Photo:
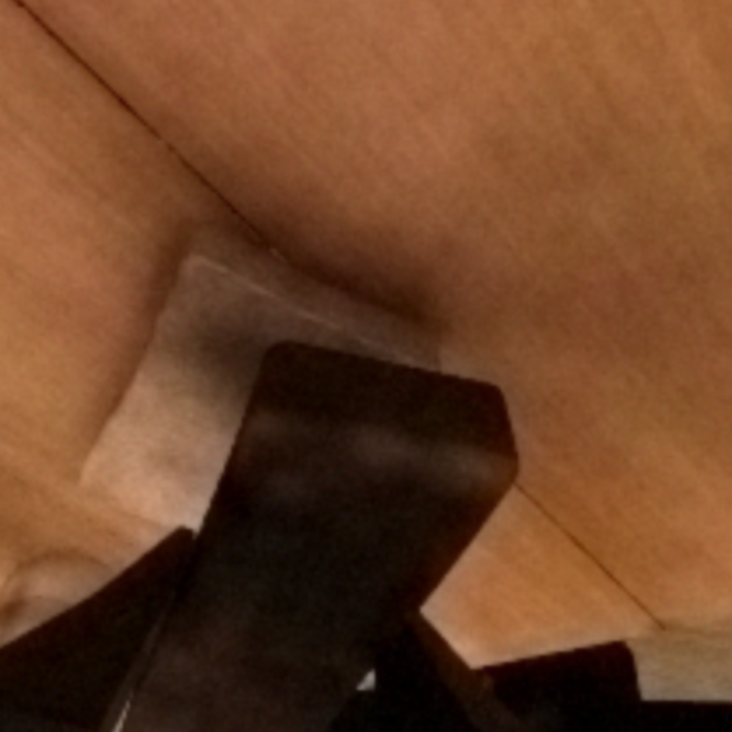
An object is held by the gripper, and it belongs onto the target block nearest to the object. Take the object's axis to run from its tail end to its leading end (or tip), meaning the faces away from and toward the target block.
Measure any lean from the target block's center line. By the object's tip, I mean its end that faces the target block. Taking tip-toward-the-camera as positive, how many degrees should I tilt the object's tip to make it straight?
11 degrees

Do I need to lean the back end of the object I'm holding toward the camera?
No.
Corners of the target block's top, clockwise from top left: (184, 257), (445, 382), (259, 563), (69, 493)
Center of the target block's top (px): (230, 446)
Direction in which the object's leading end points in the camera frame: [0.06, -0.54, 0.84]
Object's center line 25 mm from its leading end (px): (282, 634)

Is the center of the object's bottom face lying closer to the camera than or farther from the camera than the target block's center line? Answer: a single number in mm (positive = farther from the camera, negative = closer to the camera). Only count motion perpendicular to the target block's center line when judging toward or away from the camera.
-6.0

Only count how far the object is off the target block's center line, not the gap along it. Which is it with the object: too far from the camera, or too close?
Too close to the camera, 6.0 mm.
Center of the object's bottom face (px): (293, 547)
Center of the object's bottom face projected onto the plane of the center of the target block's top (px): (308, 449)
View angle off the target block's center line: 53 degrees

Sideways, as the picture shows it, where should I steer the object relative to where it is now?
Further left

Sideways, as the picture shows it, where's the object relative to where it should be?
Too far right

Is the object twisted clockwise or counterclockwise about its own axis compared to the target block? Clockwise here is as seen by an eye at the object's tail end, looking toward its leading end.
Counterclockwise
